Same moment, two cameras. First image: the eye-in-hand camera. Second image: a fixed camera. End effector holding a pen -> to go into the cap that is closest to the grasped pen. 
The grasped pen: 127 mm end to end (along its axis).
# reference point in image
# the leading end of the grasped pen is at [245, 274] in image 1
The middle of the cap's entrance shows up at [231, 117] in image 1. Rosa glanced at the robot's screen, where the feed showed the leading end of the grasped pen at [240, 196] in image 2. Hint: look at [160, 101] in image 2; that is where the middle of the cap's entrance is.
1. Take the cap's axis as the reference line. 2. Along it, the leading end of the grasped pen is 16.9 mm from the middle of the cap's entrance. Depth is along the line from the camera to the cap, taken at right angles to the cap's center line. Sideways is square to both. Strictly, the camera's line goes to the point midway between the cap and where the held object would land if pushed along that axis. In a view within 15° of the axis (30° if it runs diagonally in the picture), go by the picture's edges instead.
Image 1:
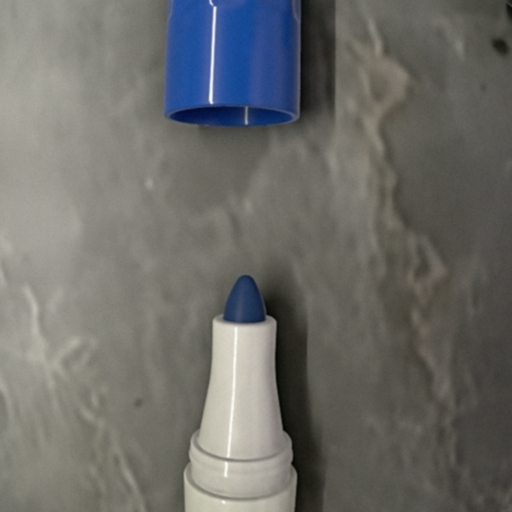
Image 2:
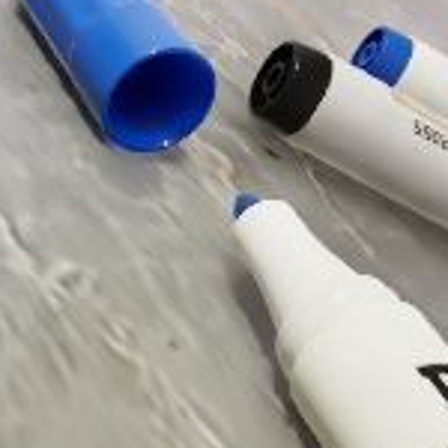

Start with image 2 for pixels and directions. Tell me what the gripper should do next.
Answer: It's lined up and straight, so slide it straight in.

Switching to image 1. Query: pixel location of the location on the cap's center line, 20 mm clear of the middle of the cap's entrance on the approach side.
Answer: [228, 302]

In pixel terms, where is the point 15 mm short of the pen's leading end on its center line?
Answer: [242, 405]

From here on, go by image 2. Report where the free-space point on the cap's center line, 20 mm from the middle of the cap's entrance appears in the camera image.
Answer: [241, 211]

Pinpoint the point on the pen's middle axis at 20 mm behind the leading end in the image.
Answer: [336, 329]

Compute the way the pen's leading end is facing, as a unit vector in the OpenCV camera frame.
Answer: [-0.35, -0.52, 0.78]

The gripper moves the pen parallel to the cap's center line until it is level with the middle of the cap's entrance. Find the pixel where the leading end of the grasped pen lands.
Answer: [172, 106]

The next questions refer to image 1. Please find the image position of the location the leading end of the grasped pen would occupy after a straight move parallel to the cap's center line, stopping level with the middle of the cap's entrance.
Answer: [248, 117]

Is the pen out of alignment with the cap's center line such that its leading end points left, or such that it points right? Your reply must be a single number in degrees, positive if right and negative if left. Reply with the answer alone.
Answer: 1

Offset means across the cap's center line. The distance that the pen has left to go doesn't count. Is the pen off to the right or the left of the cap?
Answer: It's off to the right.

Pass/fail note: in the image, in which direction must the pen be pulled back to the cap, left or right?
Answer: Left
